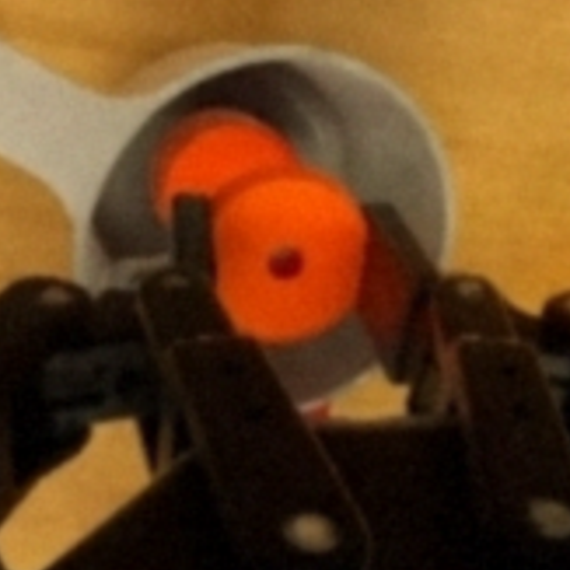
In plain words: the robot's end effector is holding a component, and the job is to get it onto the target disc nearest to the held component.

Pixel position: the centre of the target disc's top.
(235, 196)
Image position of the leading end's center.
(277, 244)
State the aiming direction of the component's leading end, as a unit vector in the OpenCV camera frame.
[0.02, -0.36, 0.93]
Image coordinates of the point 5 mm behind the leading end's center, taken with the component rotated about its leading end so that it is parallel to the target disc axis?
(285, 252)
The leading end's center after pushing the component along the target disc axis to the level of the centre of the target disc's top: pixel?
(236, 196)
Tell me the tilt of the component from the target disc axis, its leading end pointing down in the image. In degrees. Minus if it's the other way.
-5
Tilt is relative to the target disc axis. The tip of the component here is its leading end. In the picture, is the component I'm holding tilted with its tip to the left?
No
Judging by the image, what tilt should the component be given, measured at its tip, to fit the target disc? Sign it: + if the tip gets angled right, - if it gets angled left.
-10°
